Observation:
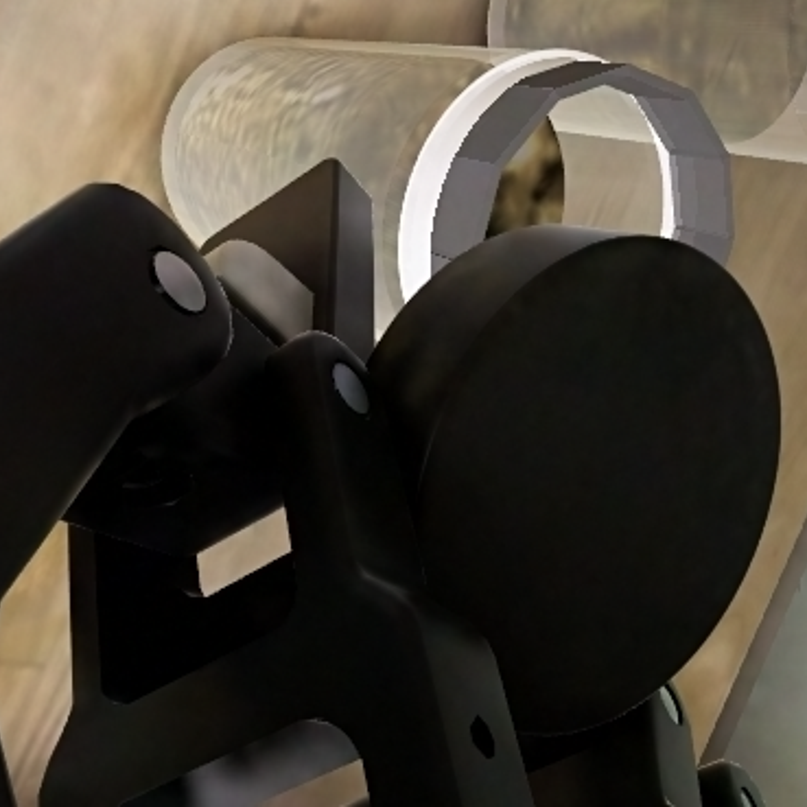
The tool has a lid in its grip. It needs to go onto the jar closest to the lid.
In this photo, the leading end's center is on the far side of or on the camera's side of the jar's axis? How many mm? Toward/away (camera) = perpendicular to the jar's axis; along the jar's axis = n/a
14.1 mm to the camera's side

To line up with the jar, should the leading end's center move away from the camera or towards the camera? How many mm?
14.1 mm away

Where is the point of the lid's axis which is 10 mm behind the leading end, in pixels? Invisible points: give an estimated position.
(600, 485)

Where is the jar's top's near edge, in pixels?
(485, 188)

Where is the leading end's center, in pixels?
(535, 460)

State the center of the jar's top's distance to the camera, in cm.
13.3 cm

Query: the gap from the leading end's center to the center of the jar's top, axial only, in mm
15.4

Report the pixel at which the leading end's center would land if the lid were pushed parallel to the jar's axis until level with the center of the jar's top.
(456, 417)

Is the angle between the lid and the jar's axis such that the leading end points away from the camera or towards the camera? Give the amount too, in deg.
1° towards

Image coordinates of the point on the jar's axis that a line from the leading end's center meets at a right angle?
(705, 274)

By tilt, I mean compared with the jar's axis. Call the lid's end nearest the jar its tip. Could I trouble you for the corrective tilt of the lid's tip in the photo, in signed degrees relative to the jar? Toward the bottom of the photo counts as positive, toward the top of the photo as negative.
-5°

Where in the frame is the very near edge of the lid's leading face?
(344, 408)

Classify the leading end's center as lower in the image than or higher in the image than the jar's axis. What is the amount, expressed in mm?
25.9 mm lower
